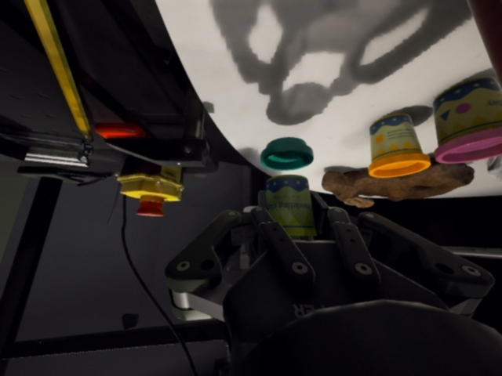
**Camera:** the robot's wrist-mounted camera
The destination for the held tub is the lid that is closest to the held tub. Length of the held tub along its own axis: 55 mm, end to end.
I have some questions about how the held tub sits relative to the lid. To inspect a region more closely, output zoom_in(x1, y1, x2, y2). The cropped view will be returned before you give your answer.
zoom_in(220, 100, 360, 240)
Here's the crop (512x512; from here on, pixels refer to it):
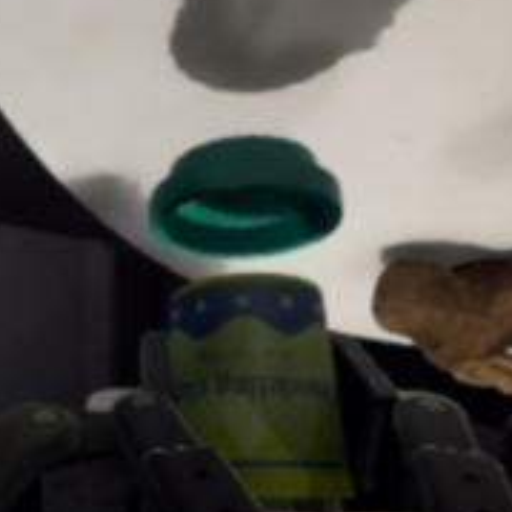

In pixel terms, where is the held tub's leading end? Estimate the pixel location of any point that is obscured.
(245, 294)

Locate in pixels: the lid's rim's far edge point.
(244, 254)

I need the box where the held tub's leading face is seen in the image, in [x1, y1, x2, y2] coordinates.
[171, 270, 321, 313]

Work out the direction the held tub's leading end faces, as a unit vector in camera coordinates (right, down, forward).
[0.01, -0.97, 0.25]

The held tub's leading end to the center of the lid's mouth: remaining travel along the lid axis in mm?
20.7 mm

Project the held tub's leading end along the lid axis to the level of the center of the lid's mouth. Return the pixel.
(242, 218)

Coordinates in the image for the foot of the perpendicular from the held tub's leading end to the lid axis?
(245, 301)
